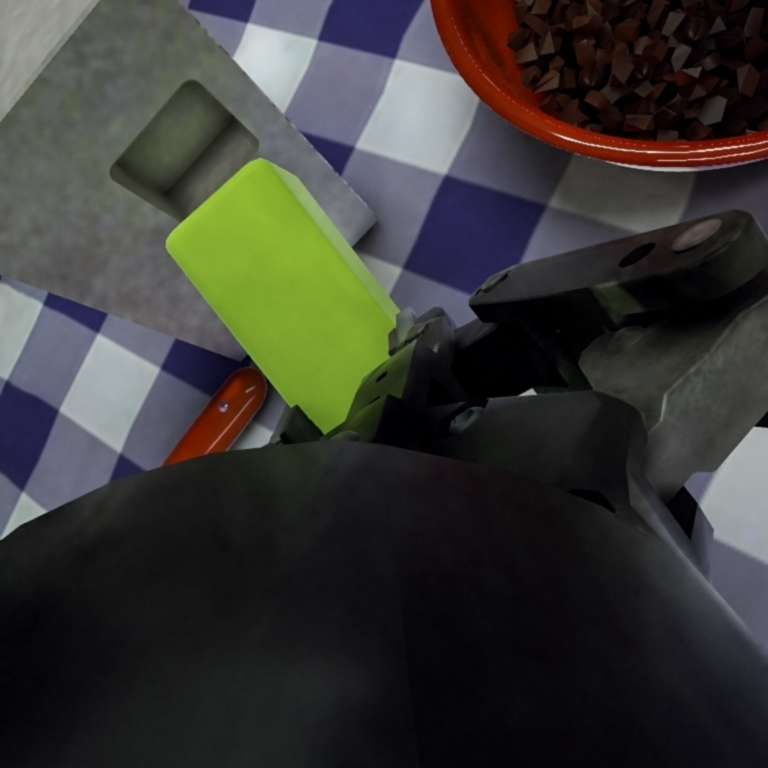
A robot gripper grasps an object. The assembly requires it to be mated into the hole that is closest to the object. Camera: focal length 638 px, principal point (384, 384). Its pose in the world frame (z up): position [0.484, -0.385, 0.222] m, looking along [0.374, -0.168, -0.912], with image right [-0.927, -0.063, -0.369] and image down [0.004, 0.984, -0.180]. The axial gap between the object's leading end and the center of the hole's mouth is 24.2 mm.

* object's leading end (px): (230, 203)
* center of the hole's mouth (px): (189, 158)
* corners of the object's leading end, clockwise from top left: (156, 240), (255, 151), (293, 172), (210, 245)
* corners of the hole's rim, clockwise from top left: (190, 74), (263, 144), (188, 227), (103, 174)
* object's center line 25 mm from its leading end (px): (289, 280)
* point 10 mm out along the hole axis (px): (206, 179)
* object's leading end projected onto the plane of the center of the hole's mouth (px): (185, 151)
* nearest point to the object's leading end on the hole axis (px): (233, 210)
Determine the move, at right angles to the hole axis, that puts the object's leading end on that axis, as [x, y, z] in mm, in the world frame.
[0.6, 0.6, -2.4]
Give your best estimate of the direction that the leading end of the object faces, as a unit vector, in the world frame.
[0.54, -0.73, 0.42]
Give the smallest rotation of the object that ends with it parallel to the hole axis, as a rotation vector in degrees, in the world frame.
[18, 17, 7]
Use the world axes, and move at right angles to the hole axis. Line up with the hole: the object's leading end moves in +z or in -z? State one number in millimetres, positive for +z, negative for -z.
-2.4
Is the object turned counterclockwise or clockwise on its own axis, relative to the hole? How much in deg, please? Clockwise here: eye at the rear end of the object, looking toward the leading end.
2 deg counterclockwise
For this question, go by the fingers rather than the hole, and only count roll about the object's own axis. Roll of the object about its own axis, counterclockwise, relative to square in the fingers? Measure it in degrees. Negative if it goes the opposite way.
+1
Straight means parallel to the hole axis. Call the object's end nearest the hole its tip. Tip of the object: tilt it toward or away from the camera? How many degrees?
Away, 26°
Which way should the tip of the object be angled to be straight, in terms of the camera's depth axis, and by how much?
Away from the camera, 26°
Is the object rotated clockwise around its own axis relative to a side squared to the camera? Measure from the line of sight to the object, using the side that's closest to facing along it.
no
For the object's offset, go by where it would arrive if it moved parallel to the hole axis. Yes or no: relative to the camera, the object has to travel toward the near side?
No
